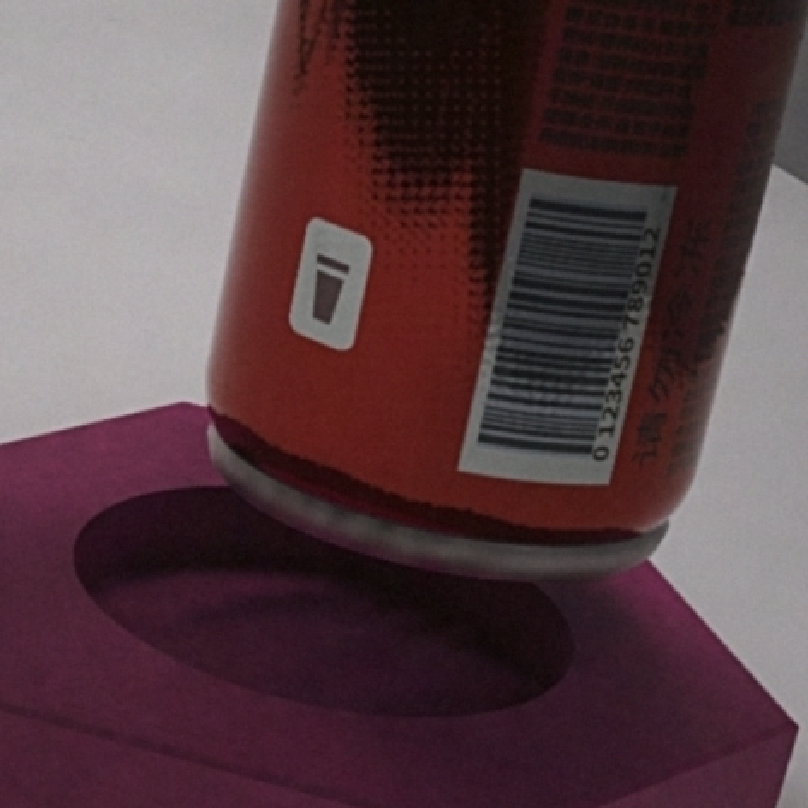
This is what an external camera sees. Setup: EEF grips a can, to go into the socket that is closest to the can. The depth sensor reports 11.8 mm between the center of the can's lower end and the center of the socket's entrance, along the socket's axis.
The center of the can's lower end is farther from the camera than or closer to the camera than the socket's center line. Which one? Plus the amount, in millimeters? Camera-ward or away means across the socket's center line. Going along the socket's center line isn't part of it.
farther, 7.2 mm
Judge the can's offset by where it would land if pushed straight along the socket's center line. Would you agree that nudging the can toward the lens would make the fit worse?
No
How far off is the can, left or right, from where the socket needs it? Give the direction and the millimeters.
9.6 mm right
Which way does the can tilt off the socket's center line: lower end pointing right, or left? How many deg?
right, 1°
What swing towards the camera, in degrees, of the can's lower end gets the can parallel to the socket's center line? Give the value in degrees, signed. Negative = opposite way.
-4
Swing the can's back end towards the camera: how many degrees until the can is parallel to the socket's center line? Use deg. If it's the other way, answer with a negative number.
4
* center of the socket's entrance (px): [324, 595]
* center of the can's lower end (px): [433, 498]
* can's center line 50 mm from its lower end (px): [525, 74]
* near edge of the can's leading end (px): [418, 570]
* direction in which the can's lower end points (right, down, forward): [-0.18, 0.92, 0.35]
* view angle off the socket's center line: 66°
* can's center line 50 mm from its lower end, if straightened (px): [531, 84]
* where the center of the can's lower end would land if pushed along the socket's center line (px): [411, 589]
